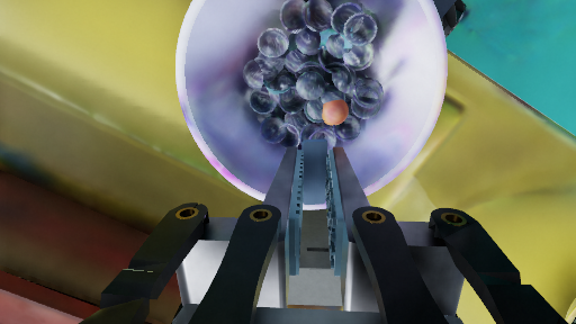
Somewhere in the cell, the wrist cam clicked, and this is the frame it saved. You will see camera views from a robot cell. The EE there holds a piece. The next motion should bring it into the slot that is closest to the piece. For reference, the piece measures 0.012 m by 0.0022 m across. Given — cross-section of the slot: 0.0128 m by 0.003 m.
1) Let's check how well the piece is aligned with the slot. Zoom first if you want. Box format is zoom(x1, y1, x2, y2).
zoom(190, 114, 400, 324)
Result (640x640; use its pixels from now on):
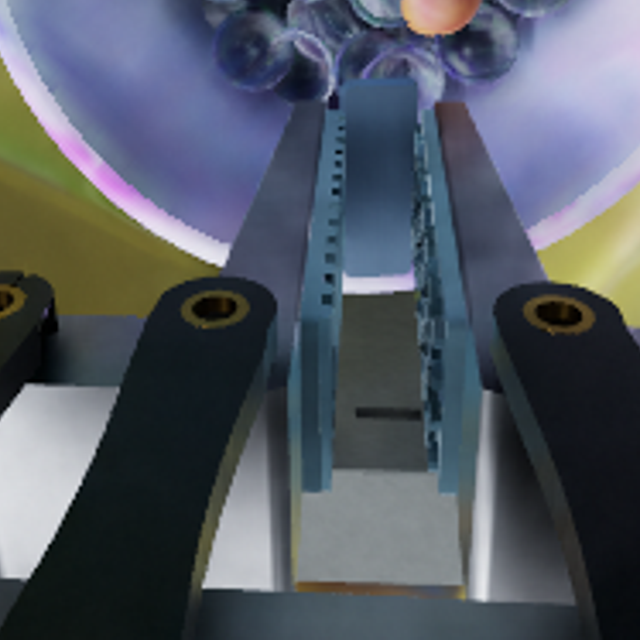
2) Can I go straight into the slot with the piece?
Not yet. Turn the piece 6° clockwise, as seen from its rear end. Shift the piece 3 mm to the right and 7 mm further from the camera. Then slide it straight in.
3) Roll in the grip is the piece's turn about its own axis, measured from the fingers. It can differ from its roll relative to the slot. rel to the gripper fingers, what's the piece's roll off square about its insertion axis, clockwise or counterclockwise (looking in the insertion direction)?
counterclockwise
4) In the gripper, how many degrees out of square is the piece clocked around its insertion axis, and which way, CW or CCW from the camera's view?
8° CCW
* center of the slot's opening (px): (388, 413)
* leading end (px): (376, 275)
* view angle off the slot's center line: 50°
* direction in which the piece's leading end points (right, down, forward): [0.02, 0.91, 0.42]
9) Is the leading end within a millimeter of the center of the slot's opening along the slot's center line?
no
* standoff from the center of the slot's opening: 35 mm
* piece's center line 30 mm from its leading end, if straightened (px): (383, 107)
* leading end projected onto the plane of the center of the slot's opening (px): (370, 438)
